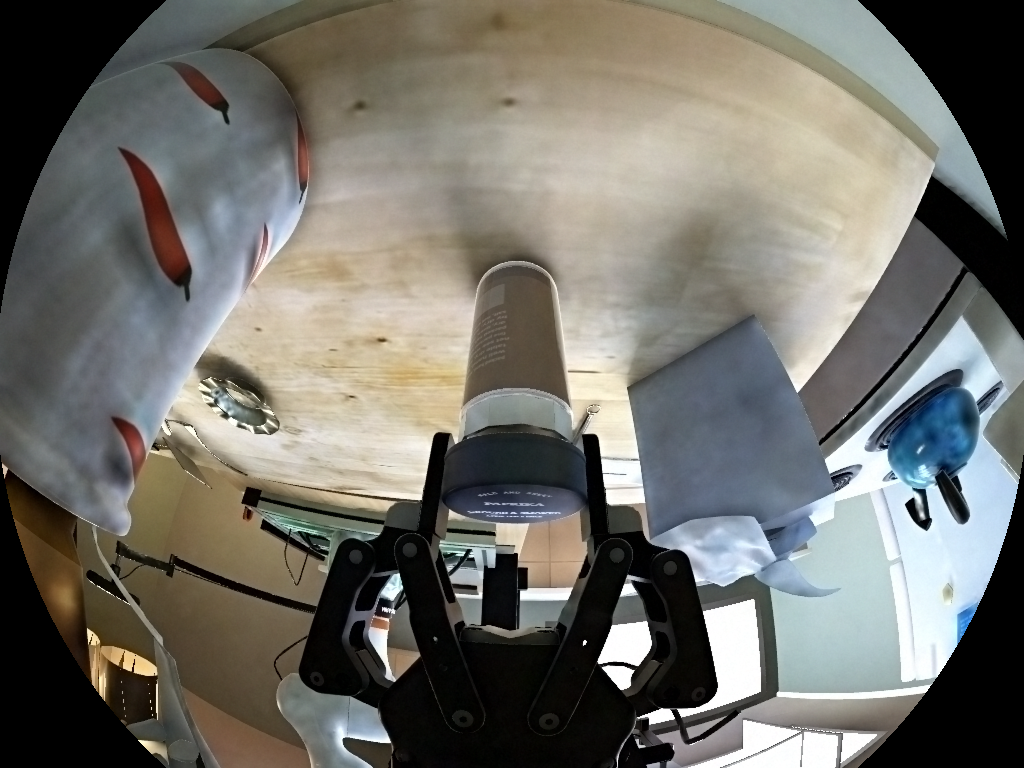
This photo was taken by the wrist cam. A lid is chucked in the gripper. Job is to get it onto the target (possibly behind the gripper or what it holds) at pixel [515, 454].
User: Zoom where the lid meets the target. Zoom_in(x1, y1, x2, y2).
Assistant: zoom_in(420, 340, 640, 560)
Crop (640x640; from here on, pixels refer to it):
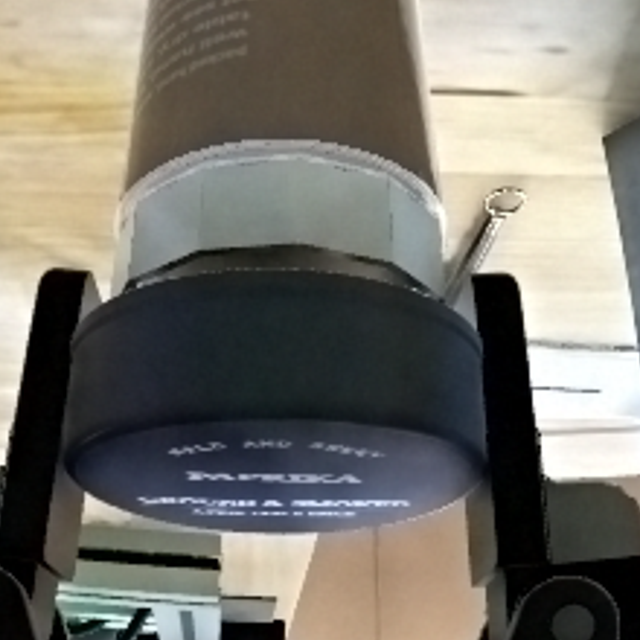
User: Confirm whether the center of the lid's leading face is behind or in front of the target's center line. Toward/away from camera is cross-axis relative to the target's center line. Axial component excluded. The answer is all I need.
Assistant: in front
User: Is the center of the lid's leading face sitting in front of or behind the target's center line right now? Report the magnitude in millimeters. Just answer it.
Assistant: in front, 4.7 mm
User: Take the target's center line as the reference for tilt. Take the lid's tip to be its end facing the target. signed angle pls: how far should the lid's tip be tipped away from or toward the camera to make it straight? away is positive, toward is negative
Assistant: +2°
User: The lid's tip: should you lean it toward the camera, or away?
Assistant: away
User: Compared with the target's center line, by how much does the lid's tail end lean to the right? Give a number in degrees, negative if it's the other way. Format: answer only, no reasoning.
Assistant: 0
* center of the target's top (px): (279, 334)
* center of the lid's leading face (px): (276, 364)
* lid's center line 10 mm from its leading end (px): (275, 439)
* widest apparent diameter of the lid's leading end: 412 px
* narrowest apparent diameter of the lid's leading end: 164 px
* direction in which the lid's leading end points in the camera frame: [0.02, -0.81, 0.59]
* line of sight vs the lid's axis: 67°
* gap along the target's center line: 6.8 mm
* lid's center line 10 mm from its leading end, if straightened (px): (275, 438)
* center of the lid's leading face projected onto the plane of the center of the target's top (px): (277, 317)
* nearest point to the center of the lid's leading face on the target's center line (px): (278, 380)
